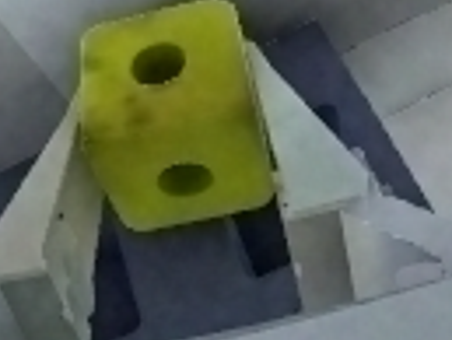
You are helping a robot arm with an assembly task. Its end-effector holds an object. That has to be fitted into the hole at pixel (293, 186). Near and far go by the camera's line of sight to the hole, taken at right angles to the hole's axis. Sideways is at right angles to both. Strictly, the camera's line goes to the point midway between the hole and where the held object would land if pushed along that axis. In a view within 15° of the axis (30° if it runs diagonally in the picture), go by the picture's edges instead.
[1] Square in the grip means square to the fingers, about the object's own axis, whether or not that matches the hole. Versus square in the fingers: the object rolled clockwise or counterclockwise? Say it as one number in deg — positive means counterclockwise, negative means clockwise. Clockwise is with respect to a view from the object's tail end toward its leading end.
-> -2
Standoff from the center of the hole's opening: 9.1 mm
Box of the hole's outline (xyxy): [201, 99, 395, 282]

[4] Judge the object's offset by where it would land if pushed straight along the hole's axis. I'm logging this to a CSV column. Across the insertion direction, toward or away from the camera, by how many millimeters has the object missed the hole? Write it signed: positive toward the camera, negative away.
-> -13.6

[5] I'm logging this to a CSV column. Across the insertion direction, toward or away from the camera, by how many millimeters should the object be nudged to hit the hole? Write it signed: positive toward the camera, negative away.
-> 13.6
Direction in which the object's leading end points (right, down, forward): [0.26, 0.66, 0.70]

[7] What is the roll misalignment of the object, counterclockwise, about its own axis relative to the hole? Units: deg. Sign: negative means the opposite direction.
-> -11

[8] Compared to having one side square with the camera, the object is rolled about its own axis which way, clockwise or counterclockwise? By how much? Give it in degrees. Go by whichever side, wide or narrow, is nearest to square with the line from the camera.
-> Clockwise, 11°
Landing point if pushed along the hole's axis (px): (207, 180)
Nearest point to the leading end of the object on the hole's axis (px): (284, 167)
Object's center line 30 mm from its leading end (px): (163, 78)

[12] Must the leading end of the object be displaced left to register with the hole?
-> No

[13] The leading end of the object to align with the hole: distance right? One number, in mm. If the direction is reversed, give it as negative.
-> 17.2

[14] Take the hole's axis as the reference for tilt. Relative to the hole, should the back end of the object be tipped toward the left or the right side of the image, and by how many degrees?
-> Toward the left side, 7 degrees
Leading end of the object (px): (195, 161)
